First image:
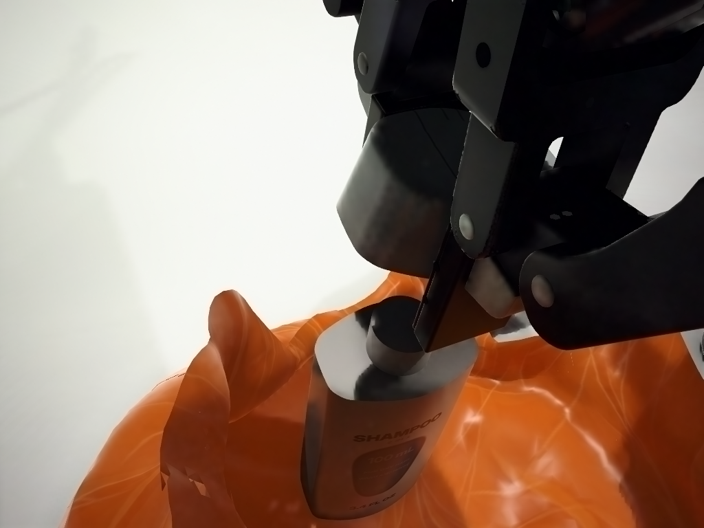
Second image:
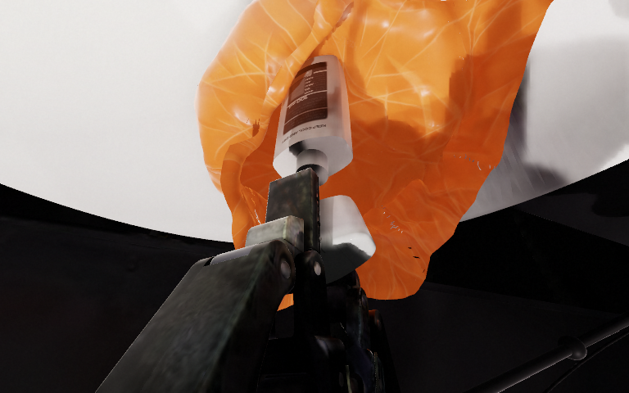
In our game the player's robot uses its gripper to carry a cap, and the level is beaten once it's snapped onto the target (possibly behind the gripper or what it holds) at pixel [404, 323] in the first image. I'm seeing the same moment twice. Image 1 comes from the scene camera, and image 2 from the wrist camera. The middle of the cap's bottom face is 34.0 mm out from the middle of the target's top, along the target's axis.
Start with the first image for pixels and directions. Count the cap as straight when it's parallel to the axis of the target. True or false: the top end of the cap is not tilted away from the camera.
False

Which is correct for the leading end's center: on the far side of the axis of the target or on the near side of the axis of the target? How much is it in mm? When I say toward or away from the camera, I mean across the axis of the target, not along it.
Far side, 2 mm

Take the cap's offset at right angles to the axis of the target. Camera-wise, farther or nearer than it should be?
Farther

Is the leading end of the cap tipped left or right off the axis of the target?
Left

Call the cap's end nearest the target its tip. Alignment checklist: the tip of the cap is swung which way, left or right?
left
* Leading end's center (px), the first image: (433, 227)
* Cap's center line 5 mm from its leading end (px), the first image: (443, 211)
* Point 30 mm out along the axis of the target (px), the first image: (427, 246)
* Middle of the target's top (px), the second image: (311, 176)
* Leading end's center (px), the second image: (311, 227)
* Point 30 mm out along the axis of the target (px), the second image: (310, 222)
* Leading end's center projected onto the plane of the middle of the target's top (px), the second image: (312, 173)
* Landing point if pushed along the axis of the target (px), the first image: (406, 316)
